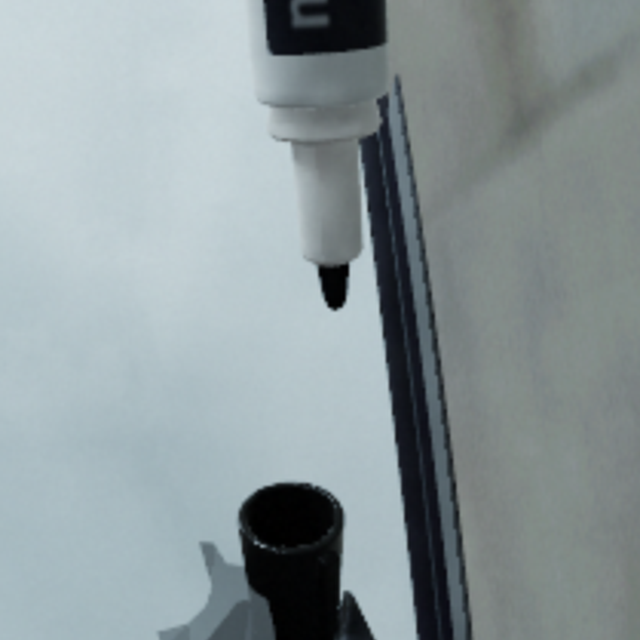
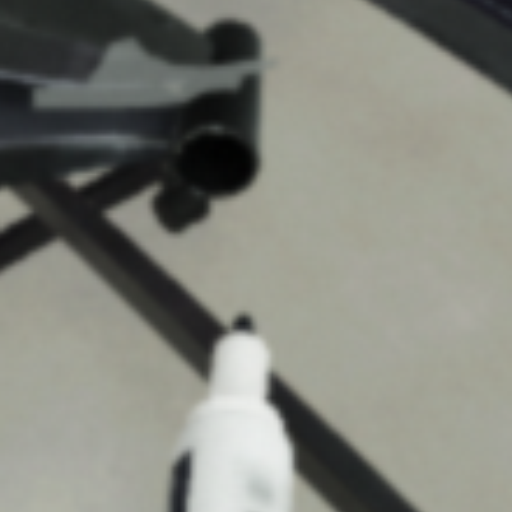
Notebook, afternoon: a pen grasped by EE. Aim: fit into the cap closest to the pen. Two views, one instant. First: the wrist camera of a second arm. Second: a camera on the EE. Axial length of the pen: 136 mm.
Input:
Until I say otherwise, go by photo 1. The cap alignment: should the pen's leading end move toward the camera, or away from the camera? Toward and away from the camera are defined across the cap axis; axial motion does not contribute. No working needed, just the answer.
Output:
Toward
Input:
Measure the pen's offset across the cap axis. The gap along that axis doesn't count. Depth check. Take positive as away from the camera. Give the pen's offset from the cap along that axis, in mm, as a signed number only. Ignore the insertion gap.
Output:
+7
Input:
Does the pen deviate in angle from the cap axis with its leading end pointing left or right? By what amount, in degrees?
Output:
Right, 4°
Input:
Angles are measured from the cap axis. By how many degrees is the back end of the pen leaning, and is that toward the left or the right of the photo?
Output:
4°, toward the left.
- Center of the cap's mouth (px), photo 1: [290, 514]
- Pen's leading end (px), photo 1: [336, 309]
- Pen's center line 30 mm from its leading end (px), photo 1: [319, 61]
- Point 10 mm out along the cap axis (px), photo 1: [289, 456]
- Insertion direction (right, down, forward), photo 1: [-0.02, 0.90, 0.43]
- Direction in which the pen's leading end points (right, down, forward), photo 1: [0.05, 0.89, 0.45]
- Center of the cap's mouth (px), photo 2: [213, 164]
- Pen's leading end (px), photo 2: [244, 316]
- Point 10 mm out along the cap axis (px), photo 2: [208, 203]
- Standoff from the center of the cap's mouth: 27 mm
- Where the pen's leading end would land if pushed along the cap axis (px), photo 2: [253, 201]
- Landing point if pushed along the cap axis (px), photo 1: [333, 478]
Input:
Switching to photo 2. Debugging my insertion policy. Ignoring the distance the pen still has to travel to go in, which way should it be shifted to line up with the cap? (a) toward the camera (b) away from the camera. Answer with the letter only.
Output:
a
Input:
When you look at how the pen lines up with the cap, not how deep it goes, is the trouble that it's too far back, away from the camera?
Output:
Yes
